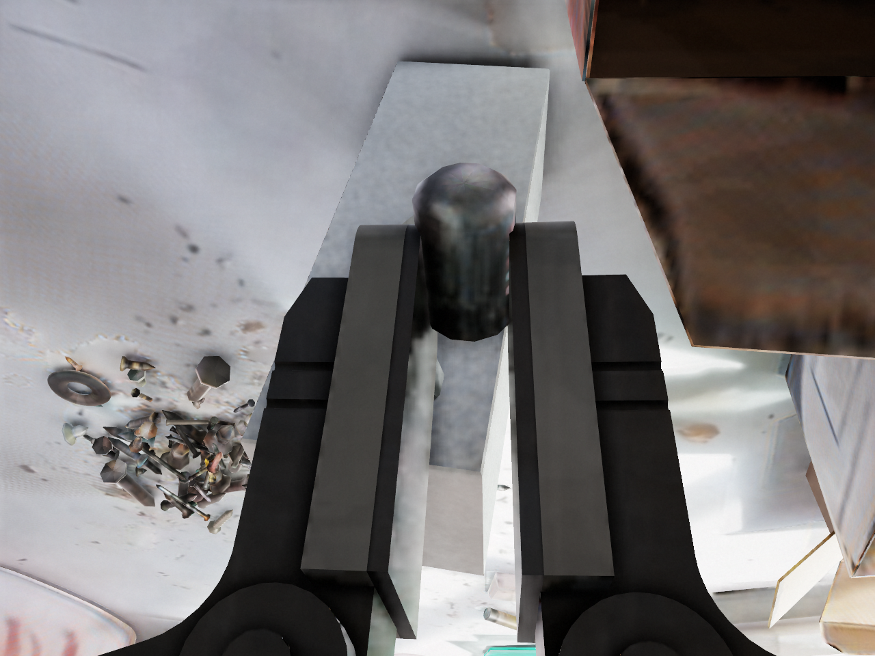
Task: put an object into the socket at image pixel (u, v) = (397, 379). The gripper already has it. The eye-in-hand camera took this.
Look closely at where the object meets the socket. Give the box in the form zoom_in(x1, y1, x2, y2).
zoom_in(240, 70, 710, 540)
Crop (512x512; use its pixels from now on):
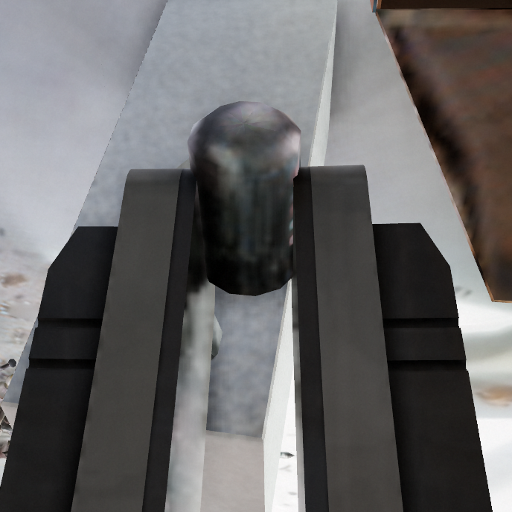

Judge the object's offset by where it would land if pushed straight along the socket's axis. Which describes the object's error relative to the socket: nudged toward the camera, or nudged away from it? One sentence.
It's nudged toward the camera.

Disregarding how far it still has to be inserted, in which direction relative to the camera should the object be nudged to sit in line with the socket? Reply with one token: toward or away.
away

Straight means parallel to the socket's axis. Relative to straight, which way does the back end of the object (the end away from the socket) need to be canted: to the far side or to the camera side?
Camera side

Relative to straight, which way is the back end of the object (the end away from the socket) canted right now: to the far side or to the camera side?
Far side

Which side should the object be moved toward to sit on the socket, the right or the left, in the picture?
left

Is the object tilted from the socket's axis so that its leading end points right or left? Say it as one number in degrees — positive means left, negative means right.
0
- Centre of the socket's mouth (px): (171, 337)
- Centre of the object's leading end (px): (250, 260)
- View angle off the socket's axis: 36°
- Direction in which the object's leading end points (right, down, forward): [0.07, 0.69, 0.72]
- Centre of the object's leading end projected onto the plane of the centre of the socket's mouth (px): (253, 353)
